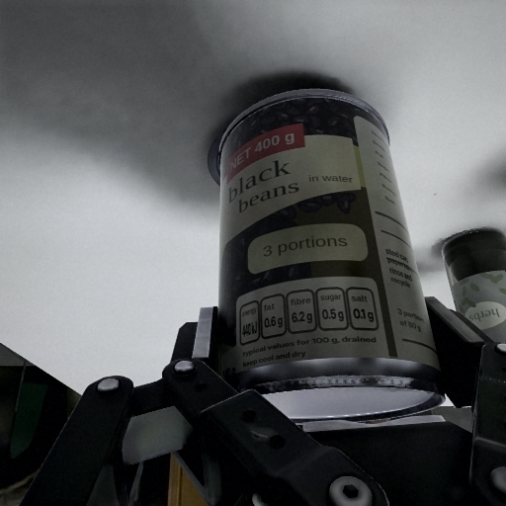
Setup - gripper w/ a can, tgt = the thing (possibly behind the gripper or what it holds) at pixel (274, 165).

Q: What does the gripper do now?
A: Shift the can 13.4 mm to the left and 18.6 mm away from the viewer. Then guide it straight on.

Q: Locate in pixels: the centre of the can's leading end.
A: (302,156)

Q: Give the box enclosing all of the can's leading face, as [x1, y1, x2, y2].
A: [219, 88, 388, 204]

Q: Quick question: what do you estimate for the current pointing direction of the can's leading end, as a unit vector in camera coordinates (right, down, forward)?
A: [-0.02, -0.88, 0.48]

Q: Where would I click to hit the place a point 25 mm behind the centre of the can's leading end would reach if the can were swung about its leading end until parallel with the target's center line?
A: (306,202)

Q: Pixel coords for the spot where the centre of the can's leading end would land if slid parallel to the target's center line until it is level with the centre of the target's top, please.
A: (300,136)
